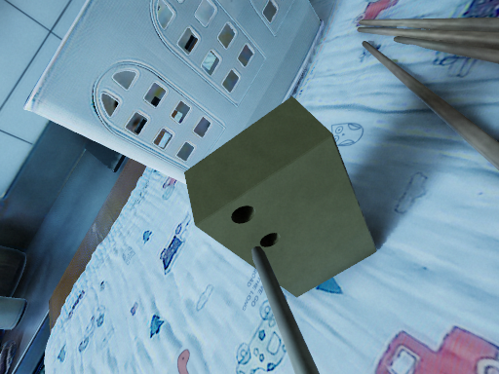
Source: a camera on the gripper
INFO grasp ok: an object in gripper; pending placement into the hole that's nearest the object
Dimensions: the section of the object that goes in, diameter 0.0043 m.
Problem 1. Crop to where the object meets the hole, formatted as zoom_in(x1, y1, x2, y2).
zoom_in(170, 140, 370, 340)
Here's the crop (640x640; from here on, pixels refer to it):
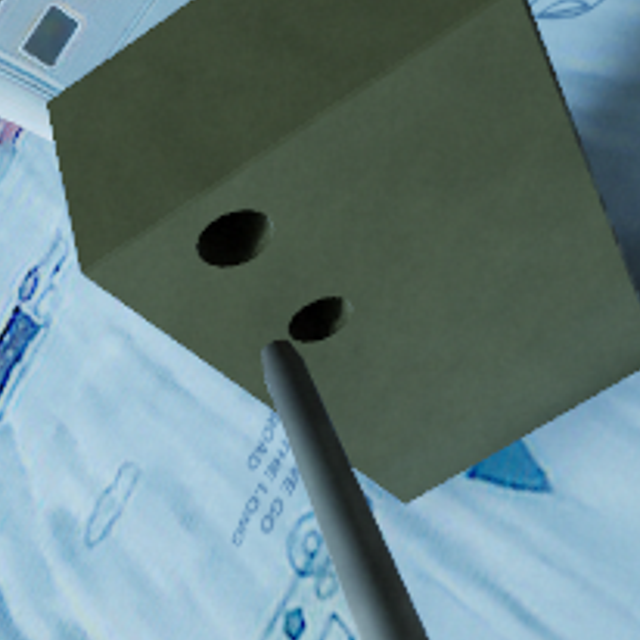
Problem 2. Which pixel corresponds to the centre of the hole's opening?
(235, 239)
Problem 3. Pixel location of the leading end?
(276, 348)
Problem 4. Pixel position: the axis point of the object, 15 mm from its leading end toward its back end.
(345, 519)
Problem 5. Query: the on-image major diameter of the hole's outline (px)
80 px
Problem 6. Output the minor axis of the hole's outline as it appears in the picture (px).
52 px
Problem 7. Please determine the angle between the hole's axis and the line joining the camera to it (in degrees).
50 degrees
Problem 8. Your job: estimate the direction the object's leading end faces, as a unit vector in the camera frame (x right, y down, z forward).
[-0.32, -0.68, 0.66]
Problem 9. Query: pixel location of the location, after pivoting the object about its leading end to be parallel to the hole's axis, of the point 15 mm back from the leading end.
(341, 515)
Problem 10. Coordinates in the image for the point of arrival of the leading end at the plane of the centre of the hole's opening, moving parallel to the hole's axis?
(235, 245)
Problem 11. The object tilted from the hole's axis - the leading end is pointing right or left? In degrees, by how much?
left, 1 degree
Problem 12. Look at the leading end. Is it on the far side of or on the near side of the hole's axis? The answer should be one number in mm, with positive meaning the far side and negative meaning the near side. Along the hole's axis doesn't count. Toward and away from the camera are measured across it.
0.8
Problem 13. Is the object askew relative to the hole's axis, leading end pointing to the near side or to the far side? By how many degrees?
near side, 4 degrees
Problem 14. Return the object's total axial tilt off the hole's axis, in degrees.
4 degrees
